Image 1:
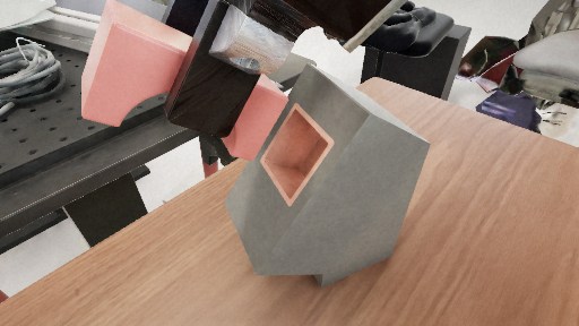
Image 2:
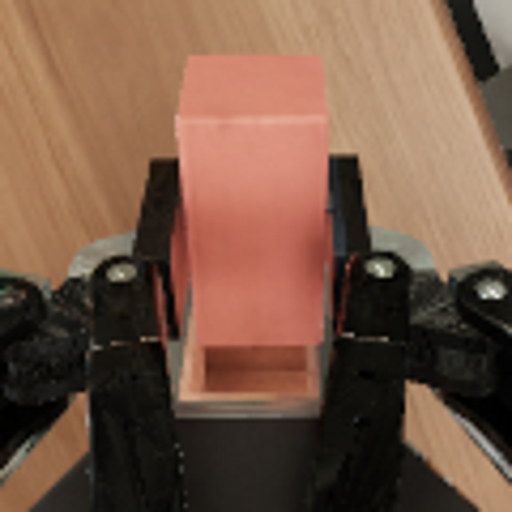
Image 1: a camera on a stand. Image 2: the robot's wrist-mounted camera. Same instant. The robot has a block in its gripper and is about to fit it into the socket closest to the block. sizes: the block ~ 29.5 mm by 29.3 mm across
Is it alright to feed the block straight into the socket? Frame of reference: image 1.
No. Move the block 11.0 mm down in the image and 0.9 mm away from the camera. Then slide it straight in.
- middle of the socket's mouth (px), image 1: (292, 152)
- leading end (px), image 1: (257, 114)
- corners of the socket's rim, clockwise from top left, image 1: (295, 108), (328, 143), (289, 200), (263, 159)
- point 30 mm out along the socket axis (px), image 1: (238, 136)
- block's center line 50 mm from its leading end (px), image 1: (129, 67)
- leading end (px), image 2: (259, 306)
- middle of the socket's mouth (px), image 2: (251, 350)
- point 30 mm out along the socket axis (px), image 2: (247, 265)
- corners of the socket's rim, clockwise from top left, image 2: (198, 311), (307, 311), (309, 392), (188, 393)
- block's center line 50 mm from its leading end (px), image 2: (254, 126)
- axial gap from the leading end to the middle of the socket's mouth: 25.4 mm
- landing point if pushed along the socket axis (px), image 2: (262, 378)
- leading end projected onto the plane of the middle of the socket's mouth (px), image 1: (301, 130)
